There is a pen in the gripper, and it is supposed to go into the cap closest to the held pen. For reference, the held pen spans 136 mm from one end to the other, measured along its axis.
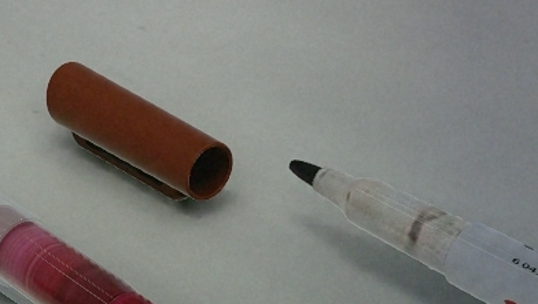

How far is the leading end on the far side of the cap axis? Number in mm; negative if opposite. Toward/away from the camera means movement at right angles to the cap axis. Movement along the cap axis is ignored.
2.3
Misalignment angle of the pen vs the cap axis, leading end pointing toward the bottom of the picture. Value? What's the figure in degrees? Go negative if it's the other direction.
0
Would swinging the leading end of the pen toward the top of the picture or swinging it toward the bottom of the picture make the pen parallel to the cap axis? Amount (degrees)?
0°
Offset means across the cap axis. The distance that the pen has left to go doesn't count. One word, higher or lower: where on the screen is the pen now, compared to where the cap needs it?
higher
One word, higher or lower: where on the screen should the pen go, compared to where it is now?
lower
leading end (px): [290, 163]
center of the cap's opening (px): [210, 172]
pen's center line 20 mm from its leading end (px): [381, 210]
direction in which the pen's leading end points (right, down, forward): [-0.62, -0.39, 0.68]
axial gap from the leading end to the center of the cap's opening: 12.6 mm
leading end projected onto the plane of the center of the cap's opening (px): [239, 136]
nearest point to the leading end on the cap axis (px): [260, 200]
